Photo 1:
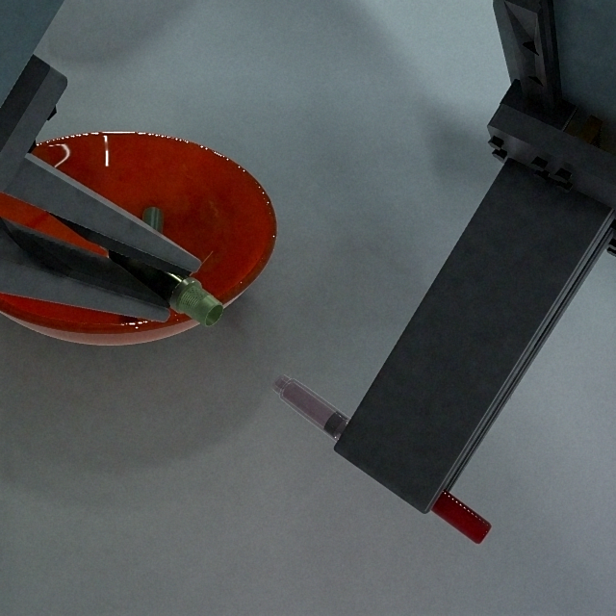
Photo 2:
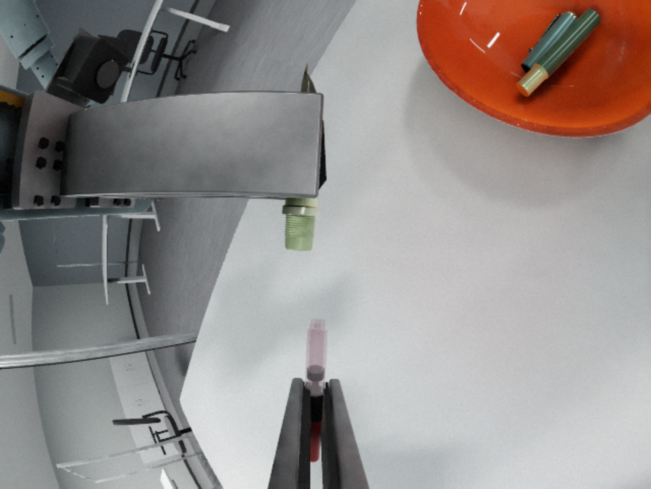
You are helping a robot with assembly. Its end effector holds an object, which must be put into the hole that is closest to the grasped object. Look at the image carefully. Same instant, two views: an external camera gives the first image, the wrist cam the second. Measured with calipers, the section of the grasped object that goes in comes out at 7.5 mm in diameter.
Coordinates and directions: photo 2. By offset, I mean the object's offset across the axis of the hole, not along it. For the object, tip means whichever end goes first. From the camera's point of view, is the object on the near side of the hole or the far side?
The far side.
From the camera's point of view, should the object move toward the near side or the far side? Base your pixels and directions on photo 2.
Toward the near side.
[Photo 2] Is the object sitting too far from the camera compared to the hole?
Yes
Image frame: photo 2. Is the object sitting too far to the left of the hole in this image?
No
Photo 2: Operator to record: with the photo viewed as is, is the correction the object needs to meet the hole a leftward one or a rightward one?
Leftward
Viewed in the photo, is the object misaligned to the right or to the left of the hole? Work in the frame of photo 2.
Right
